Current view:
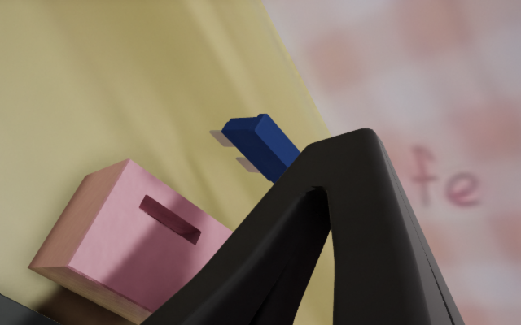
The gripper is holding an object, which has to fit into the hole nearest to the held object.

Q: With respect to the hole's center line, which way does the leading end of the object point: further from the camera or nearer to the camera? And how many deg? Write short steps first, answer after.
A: Leading end at [230, 151]
10 mm back along its center line: [260, 152]
If it were straight, that would be at [260, 142]
The difference has a component of 1.5 px nearer to the camera
At about 3.67 px/mm, that's 1.5 / 3.67 = 0.4 mm
Its tail end leans asin(0.4 / 10) = 2° that way, so its leading end points further from the camera
Final answer: 2° further
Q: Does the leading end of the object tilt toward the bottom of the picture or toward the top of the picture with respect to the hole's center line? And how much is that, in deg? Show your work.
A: Leading end at [230, 151]
10 mm back along its center line: [260, 152]
If it were straight, that would be at [260, 142]
The difference has a component of 10.4 px toward the bottom of the picture
At about 5.0 px/mm, that's 10.4 / 5.0 = 2.1 mm
Its tail end leans asin(2.1 / 10) = 12° that way, so its leading end points toward the top of the picture
Final answer: 12° up
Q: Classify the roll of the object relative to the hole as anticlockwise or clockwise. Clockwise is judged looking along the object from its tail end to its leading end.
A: Clockwise
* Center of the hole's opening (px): [171, 220]
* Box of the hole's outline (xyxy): [138, 193, 201, 245]
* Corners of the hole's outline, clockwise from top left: [145, 193], [201, 231], [195, 245], [138, 208]
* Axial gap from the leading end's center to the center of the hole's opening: 27.3 mm
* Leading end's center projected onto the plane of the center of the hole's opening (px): [165, 172]
